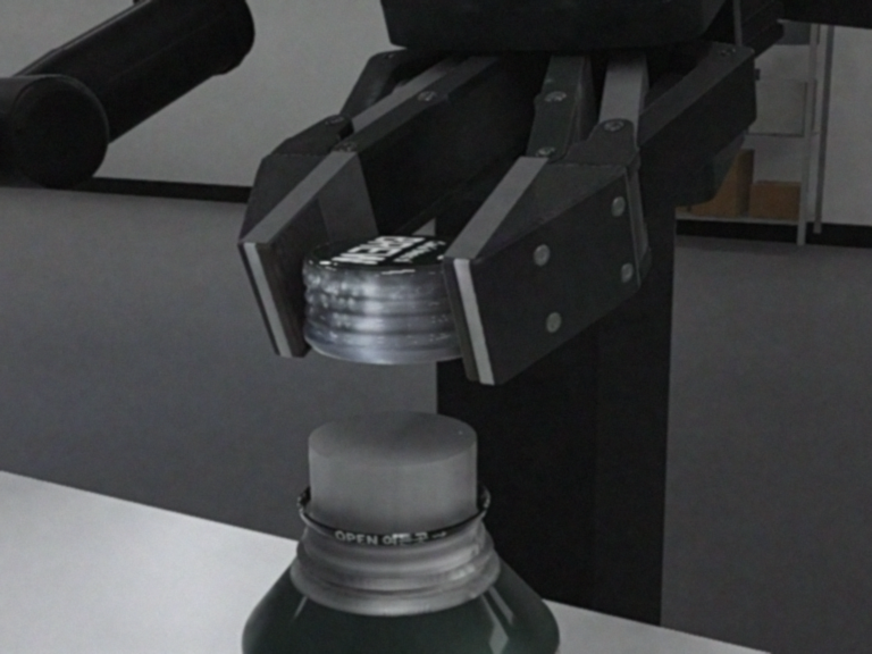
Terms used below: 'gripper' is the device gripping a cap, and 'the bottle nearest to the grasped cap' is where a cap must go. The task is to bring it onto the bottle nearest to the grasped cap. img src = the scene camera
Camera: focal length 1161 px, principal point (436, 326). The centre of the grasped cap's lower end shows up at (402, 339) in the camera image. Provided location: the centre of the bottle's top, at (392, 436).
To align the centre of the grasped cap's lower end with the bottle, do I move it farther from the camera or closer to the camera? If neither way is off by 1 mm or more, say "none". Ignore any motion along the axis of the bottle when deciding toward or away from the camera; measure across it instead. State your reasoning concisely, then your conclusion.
Lower end at (402, 339), bottle at (392, 436)
Gap along the axis ≈ 20.0 mm
Pushed straight on, it lands at (403, 435)
Its miss has a component of 0.8 px farther from the camera
Scale that way ≈ 1.64 px/mm
Offset = 0.8 / 1.64 = 0.5 mm
Answer: none

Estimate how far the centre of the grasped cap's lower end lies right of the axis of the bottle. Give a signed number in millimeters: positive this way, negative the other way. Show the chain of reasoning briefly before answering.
Lower end at (402, 339), bottle at (392, 436)
Gap along the axis ≈ 20.0 mm
Pushed straight on, it lands at (403, 435)
Its miss has a component of 11.4 px right
Scale that way ≈ 4.98 px/mm
Offset = 11.4 / 4.98 = 2.3 mm
Answer: +2.3
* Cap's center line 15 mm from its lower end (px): (400, 264)
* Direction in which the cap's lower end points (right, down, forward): [0.02, 0.97, 0.25]
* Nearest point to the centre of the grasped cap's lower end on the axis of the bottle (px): (390, 340)
